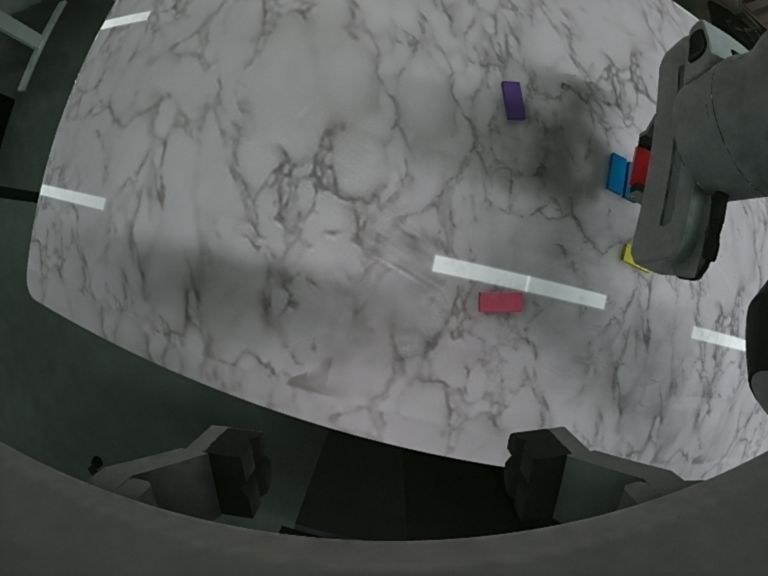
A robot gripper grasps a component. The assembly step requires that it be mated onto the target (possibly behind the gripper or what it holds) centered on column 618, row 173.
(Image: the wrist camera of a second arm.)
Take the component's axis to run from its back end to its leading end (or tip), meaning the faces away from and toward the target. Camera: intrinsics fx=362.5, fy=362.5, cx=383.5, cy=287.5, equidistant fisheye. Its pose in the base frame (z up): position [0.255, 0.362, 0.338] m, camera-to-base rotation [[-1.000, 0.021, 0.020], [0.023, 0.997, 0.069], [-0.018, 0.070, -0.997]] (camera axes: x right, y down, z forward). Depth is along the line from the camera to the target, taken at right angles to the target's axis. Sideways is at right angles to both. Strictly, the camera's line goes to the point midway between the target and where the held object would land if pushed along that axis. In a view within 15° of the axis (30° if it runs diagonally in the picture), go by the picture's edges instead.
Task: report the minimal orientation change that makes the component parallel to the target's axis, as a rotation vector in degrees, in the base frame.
[0, -15, 0]

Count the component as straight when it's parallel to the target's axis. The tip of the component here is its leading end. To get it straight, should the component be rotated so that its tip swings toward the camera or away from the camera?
Toward the camera

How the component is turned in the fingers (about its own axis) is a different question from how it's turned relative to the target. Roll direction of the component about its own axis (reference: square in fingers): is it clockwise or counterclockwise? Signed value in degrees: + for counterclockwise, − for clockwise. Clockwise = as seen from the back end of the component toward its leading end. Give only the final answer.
-2

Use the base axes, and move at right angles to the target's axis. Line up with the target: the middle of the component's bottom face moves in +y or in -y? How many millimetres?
-y, 4.0 mm

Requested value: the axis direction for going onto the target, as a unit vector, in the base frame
[0.00, 0.00, -1.00]

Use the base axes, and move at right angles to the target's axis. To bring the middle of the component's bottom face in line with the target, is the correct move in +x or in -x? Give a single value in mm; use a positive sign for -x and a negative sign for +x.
-1.2

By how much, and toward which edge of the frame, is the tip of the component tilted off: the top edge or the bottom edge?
5° toward the bottom edge

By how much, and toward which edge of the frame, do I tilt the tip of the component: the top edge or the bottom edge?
5° toward the top edge

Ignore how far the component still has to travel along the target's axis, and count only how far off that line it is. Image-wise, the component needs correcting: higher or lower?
Higher

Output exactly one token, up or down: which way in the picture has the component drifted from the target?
down

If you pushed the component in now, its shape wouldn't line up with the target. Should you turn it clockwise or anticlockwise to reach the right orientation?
Turn it anticlockwise.

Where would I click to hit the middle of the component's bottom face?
[639, 169]

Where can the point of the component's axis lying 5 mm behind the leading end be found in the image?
[641, 168]

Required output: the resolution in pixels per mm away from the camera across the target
0.7

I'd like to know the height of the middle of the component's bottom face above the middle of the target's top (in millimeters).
37.0 mm

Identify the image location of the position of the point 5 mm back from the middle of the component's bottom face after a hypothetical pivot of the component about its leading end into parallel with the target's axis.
[642, 168]
